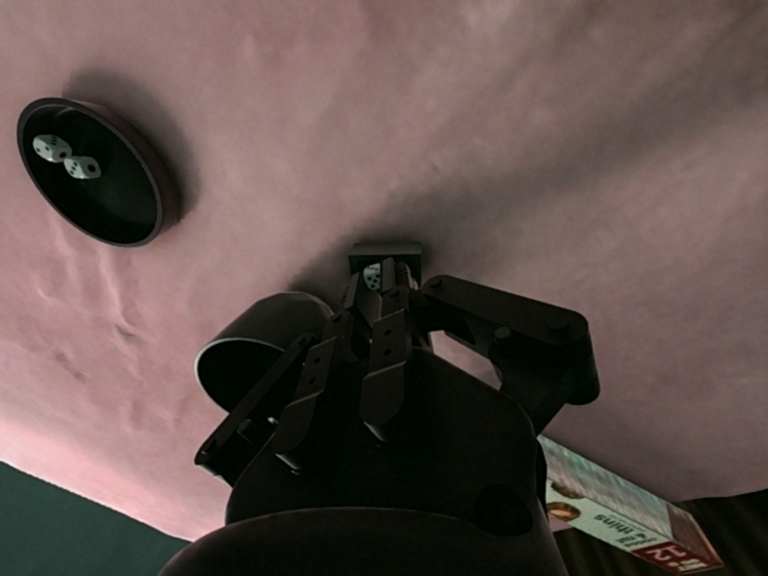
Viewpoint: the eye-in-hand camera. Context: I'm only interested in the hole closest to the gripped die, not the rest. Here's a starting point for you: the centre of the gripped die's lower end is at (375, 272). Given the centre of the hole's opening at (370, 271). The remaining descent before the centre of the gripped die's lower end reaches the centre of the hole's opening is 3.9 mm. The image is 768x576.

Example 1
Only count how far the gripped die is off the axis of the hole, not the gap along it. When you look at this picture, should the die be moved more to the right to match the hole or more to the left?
left
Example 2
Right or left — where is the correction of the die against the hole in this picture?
Left
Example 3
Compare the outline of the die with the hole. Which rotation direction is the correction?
Clockwise
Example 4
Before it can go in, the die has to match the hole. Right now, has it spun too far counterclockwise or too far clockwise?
counterclockwise
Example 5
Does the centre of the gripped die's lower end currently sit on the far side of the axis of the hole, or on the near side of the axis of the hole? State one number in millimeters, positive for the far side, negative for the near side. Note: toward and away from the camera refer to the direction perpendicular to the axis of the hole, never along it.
-2.8
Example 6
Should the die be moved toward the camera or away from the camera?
away from the camera
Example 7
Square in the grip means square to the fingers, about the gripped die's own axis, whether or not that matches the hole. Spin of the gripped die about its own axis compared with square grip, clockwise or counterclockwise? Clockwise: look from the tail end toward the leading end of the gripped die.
Clockwise
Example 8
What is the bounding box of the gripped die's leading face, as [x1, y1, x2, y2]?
[364, 261, 387, 282]
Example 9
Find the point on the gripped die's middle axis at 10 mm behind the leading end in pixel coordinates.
(375, 280)
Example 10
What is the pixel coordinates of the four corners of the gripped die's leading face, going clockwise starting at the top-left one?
(364, 266), (381, 261), (387, 276), (370, 282)
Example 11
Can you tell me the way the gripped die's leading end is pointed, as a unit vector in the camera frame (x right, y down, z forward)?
[0.01, -0.52, 0.85]
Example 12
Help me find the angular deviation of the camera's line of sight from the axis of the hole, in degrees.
29°
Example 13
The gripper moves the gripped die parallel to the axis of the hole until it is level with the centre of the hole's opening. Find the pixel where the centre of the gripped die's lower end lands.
(376, 269)
